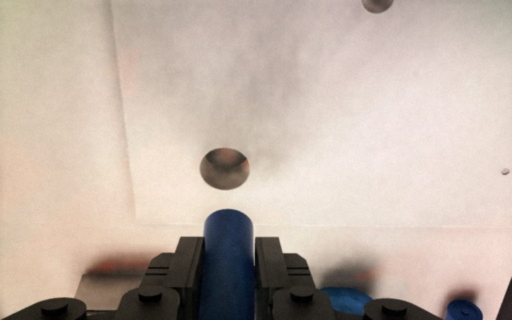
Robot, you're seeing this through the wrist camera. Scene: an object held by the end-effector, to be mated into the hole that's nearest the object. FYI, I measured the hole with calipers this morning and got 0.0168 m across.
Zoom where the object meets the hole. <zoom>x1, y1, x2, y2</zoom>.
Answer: <zoom>100, 40, 380, 320</zoom>
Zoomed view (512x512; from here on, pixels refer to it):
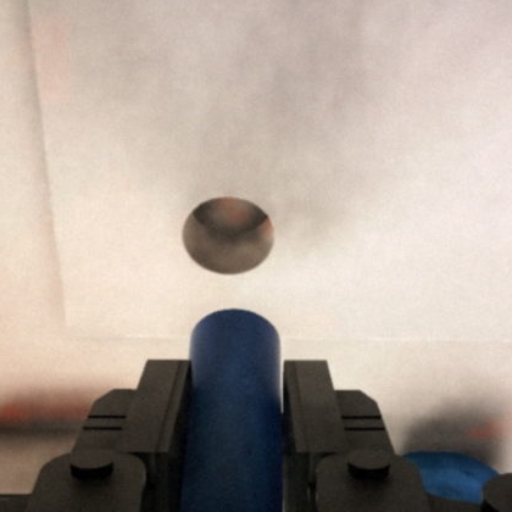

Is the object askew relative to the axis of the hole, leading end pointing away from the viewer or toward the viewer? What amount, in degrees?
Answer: 3.3 deg toward

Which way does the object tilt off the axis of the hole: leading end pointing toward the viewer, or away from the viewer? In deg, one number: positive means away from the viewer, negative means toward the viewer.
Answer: -3.3

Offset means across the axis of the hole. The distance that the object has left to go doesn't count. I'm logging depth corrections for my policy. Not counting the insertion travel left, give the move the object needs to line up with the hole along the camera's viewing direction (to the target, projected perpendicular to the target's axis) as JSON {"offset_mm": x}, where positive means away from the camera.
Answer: {"offset_mm": -11}

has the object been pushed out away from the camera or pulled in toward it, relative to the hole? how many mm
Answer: pushed out away from the camera, 11 mm
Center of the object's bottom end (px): [235, 341]
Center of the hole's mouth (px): [228, 236]
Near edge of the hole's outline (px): [230, 197]
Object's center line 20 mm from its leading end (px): [231, 427]
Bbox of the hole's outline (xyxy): [183, 197, 274, 274]
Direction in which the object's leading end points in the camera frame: [-0.01, -0.58, 0.82]

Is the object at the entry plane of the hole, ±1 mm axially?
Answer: No
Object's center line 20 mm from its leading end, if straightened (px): [231, 421]
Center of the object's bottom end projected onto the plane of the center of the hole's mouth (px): [238, 284]
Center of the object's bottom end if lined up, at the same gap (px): [224, 291]
